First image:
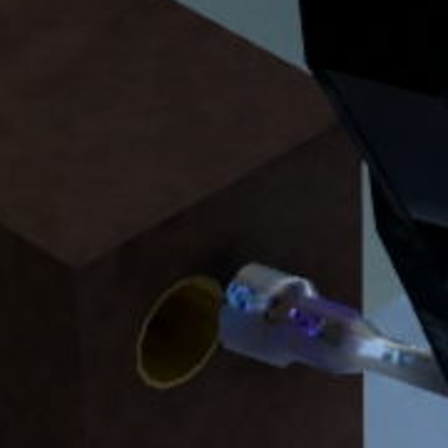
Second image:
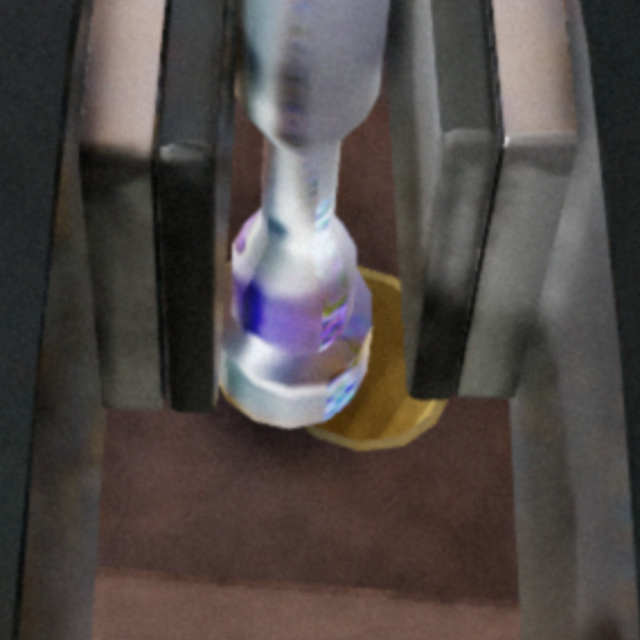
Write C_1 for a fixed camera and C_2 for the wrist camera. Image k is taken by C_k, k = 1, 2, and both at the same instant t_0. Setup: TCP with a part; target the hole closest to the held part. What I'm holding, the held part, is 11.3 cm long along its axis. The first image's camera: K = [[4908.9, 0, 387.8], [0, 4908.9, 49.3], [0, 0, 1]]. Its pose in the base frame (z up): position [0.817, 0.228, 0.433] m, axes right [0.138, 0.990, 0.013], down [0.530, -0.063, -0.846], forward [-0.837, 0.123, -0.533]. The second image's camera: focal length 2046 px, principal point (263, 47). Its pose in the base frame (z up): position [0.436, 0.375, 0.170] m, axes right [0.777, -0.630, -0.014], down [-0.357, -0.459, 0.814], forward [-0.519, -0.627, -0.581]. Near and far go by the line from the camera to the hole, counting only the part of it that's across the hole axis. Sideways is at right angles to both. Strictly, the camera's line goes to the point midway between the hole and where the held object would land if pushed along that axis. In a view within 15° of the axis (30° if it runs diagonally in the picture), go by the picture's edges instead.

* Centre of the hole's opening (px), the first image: (181, 332)
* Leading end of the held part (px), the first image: (243, 306)
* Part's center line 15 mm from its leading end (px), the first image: (354, 344)
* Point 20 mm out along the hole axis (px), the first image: (304, 406)
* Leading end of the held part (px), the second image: (288, 354)
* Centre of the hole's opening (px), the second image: (356, 354)
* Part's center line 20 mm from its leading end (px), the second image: (296, 209)
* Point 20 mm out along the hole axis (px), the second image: (442, 211)
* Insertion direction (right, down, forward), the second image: [-0.23, 0.56, 0.79]
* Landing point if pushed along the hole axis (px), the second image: (274, 381)
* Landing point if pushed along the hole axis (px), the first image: (218, 291)

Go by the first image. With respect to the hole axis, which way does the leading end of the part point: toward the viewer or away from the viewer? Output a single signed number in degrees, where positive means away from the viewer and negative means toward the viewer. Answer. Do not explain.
-7

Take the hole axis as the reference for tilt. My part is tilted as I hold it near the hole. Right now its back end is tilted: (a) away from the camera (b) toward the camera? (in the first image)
a

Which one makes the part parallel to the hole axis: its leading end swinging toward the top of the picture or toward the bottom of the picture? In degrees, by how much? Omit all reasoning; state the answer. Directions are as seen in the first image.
11° up

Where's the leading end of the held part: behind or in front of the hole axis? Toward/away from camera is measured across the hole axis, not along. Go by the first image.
Behind

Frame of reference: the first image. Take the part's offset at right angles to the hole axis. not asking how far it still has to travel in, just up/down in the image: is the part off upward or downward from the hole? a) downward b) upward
b
